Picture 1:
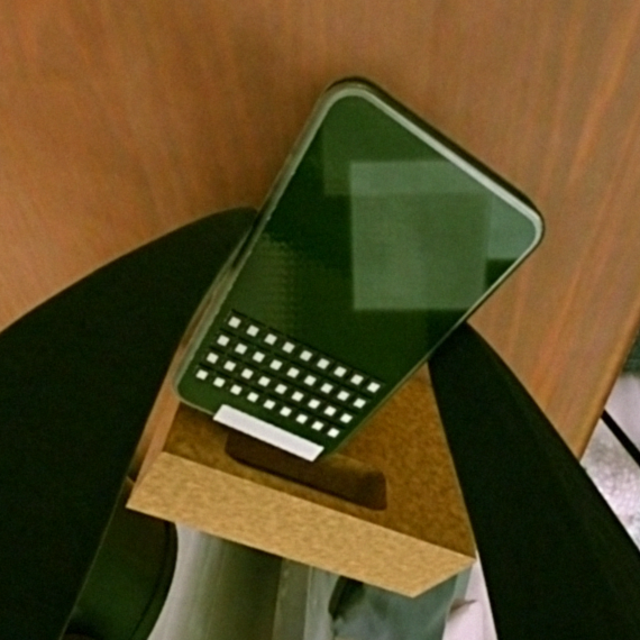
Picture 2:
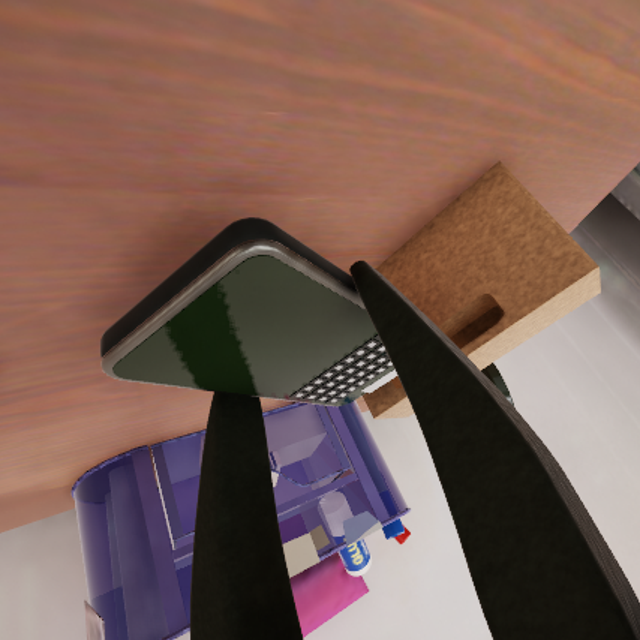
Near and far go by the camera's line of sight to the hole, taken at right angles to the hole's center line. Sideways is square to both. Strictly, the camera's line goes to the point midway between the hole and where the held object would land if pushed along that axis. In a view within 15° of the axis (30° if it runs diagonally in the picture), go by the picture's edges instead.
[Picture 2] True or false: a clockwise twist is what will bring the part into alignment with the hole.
False
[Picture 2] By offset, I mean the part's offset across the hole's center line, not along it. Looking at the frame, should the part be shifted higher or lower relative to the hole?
Higher
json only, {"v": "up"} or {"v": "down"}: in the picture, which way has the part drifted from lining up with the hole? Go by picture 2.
{"v": "down"}
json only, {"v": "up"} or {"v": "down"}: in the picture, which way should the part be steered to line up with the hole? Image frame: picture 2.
{"v": "up"}
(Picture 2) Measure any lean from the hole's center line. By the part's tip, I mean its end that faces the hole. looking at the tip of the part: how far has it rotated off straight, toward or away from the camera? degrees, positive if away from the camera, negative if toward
-5°
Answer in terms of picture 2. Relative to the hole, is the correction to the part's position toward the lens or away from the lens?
Toward the lens
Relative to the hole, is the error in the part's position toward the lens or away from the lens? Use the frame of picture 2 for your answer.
Away from the lens
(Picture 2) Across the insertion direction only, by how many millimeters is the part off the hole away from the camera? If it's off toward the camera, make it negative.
+18.4 mm
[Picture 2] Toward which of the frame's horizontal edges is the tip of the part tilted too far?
Toward the bottom edge
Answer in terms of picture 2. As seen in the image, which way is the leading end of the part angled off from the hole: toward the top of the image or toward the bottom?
bottom
